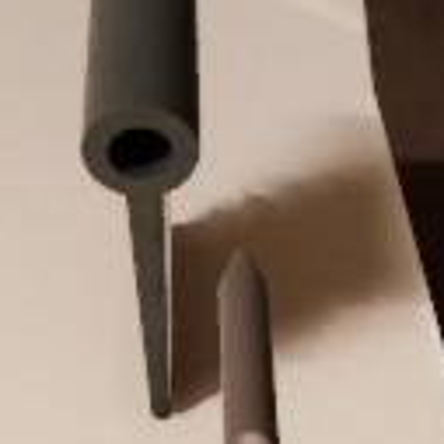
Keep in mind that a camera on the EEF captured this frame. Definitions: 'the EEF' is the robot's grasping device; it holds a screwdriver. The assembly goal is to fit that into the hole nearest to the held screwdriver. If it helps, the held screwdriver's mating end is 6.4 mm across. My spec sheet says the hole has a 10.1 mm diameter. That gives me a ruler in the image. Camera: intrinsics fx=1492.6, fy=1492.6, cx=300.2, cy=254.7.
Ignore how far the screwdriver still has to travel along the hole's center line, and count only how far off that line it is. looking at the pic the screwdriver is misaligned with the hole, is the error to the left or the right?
to the right
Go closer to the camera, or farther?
Farther.
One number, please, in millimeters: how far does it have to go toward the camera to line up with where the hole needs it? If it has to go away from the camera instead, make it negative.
-7.0 mm
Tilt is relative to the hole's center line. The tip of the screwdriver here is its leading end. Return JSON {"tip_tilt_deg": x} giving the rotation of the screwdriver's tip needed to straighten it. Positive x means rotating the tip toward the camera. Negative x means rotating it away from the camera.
{"tip_tilt_deg": 8}
